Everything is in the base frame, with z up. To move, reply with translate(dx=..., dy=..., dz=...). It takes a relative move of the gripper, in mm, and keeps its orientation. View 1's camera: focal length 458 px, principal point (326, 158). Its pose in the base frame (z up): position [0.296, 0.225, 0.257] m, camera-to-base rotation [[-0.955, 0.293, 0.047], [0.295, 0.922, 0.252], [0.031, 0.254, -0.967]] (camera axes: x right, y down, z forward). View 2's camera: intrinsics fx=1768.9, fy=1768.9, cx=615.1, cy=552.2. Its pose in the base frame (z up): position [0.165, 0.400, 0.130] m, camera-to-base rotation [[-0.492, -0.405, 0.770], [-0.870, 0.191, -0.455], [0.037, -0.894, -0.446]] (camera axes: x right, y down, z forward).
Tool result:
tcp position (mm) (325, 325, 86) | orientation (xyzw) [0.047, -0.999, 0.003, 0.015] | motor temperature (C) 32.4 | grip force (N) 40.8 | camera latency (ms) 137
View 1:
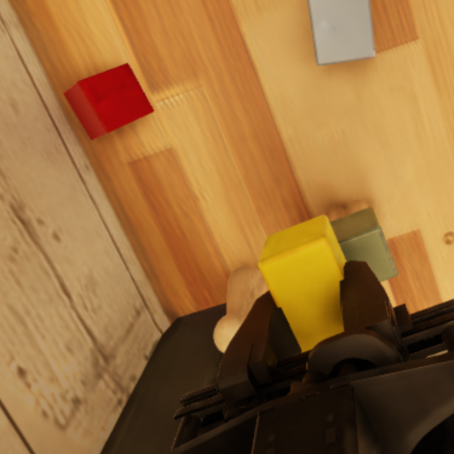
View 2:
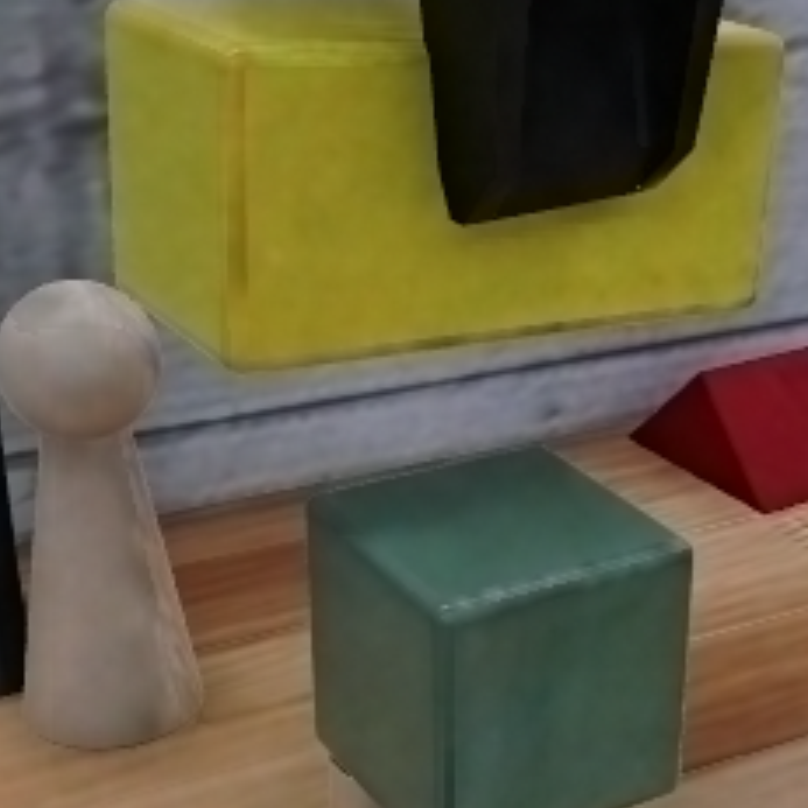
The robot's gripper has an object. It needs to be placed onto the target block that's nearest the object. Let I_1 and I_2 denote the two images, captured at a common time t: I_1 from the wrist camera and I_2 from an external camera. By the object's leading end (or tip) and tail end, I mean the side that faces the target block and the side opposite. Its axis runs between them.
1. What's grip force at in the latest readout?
40.8 N
